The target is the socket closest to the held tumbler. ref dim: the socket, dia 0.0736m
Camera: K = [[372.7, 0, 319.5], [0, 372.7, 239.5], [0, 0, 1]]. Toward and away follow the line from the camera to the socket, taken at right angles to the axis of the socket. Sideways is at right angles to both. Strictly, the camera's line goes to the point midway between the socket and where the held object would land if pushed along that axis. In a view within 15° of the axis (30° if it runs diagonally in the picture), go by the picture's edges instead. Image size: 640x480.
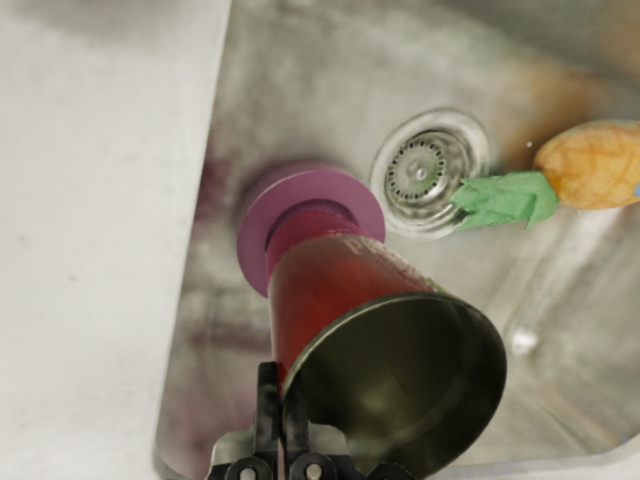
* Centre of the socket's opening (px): (314,245)
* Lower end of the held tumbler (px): (314,256)
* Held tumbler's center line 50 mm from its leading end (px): (333,288)
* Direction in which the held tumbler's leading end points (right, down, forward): [-0.23, -0.33, 0.91]
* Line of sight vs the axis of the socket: 31°
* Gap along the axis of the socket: 17.0 mm
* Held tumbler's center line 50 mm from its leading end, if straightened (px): (335,297)
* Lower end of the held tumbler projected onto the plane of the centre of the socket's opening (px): (309,245)
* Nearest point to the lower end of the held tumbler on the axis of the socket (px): (320,255)
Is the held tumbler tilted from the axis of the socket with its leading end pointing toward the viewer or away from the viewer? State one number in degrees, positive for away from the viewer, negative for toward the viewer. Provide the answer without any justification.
7
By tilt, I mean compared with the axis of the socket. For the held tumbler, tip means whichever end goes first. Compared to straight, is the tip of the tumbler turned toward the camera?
No
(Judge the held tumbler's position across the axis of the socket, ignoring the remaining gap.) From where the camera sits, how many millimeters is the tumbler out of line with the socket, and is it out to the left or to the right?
3.9 mm, to the left
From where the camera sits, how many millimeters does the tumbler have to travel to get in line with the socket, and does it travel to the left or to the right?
3.9 mm, to the right
